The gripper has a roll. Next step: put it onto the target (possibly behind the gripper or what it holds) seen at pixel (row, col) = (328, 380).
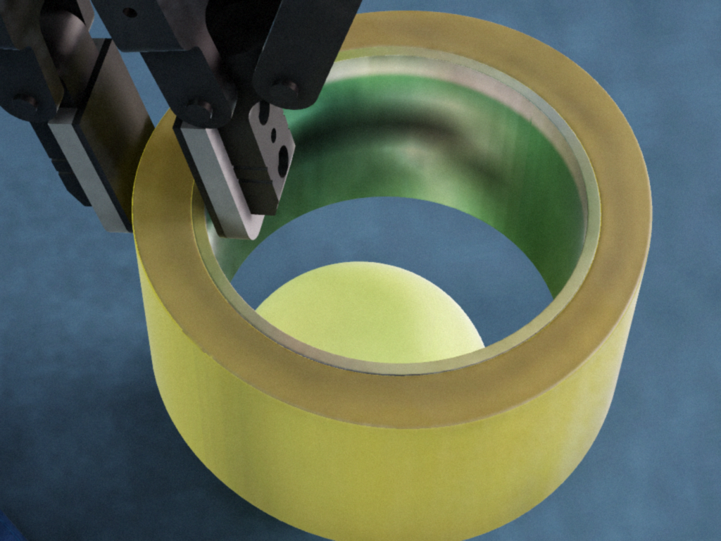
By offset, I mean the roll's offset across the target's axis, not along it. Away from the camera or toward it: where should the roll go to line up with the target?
Away from it
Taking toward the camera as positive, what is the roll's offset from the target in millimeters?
7.5 mm
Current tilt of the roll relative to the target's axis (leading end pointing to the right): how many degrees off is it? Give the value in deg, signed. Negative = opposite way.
+8
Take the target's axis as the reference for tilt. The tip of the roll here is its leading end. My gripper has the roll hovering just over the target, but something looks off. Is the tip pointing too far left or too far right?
Too far right.
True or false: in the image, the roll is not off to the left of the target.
True
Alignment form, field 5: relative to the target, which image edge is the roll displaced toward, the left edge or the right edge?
Right edge
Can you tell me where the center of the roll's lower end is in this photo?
(390, 333)
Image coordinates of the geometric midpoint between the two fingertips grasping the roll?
(185, 179)
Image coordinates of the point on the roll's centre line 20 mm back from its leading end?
(392, 282)
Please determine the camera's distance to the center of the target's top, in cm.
42.2 cm
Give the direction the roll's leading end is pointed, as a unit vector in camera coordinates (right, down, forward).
[-0.01, 0.57, 0.82]
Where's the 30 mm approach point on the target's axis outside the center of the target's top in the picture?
(403, 257)
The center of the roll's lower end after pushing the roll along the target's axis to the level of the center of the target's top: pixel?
(381, 358)
